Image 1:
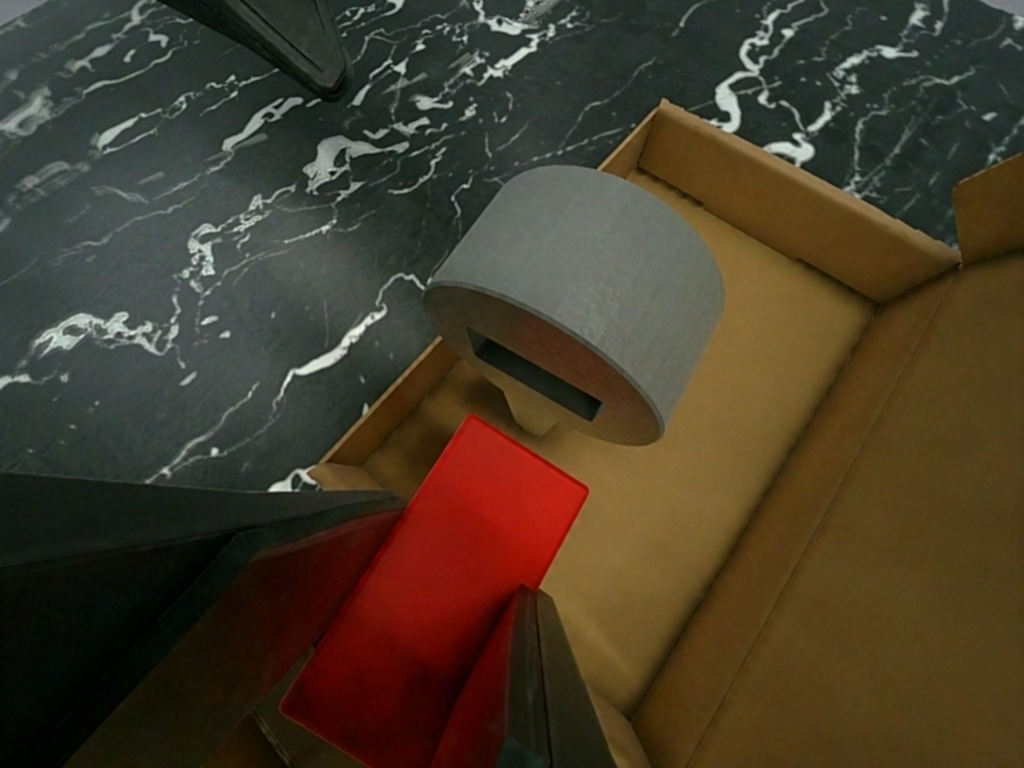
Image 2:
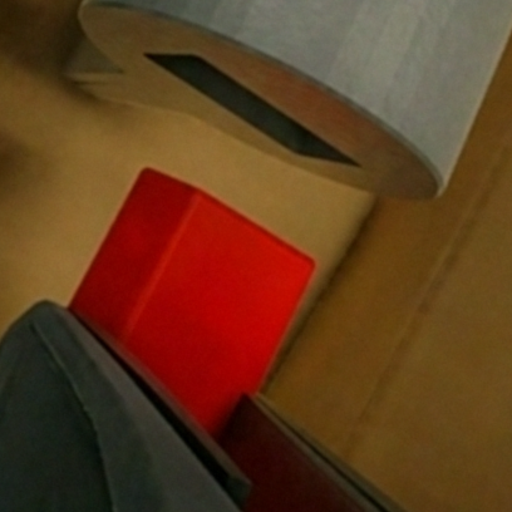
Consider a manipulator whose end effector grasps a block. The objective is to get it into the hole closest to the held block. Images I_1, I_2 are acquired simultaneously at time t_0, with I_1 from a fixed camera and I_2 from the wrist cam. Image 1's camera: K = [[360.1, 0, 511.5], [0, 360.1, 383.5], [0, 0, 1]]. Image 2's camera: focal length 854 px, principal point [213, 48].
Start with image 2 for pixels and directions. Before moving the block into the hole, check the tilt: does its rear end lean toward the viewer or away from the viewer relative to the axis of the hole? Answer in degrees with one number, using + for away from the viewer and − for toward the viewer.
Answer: 1
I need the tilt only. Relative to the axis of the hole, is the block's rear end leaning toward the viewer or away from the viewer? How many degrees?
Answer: Away, 1°
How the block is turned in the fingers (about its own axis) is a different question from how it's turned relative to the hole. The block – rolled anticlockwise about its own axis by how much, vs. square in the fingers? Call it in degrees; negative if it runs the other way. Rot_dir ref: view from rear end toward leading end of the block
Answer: -11
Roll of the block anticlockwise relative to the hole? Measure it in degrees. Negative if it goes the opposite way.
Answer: -11
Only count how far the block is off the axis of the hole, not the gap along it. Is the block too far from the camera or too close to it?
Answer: Too far from the camera, by 6.3 mm.
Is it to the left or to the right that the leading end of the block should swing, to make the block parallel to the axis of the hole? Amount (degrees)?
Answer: Left, 1°
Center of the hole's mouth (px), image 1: [532, 377]
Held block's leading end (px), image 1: [526, 449]
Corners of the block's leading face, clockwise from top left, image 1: [470, 410], [593, 489], [572, 482], [469, 416]
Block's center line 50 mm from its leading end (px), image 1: [389, 679]
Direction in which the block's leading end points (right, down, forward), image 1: [0.52, -0.82, 0.21]
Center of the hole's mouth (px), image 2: [252, 110]
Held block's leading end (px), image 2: [233, 213]
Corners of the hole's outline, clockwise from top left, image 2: [139, 53], [197, 54], [366, 168], [295, 154]
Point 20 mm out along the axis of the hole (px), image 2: [190, 234]
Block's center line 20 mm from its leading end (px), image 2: [170, 338]
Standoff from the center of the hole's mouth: 14.1 mm
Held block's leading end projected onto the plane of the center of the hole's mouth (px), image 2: [274, 130]
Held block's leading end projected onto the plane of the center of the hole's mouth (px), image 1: [558, 396]
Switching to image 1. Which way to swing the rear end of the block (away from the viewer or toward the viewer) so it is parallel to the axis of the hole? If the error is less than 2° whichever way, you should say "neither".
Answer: neither
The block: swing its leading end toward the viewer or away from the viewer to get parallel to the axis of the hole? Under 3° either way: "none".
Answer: none
